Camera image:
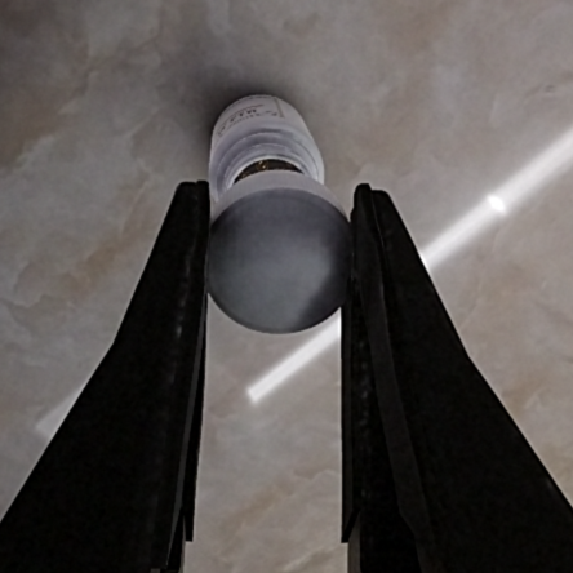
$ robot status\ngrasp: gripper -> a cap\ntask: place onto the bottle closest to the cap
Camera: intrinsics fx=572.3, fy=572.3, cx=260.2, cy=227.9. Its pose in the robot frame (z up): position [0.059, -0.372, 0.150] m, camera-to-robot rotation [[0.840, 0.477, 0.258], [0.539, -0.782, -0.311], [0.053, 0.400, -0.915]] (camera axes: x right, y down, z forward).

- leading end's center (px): (277, 240)
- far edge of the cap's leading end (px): (289, 303)
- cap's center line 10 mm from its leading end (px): (279, 259)
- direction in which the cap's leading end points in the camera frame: [-0.02, -0.33, 0.94]
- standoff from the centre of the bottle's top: 38.7 mm
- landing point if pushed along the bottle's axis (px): (265, 177)
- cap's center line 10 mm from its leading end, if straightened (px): (281, 263)
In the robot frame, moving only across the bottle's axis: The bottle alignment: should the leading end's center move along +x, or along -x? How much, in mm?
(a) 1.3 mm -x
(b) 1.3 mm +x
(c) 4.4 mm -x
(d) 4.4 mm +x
d
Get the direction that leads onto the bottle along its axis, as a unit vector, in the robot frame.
[0.00, 0.00, -1.00]
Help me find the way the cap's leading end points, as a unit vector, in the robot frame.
[0.07, -0.05, -1.00]
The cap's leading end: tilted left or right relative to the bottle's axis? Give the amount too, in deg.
right, 1°
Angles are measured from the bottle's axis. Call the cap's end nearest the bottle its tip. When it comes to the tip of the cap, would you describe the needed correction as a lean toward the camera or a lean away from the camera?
Toward
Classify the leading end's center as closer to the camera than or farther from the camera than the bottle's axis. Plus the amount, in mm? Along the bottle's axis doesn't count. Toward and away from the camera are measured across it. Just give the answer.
closer, 6.0 mm
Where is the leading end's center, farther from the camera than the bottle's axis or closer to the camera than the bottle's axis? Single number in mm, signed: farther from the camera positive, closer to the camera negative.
-6.0
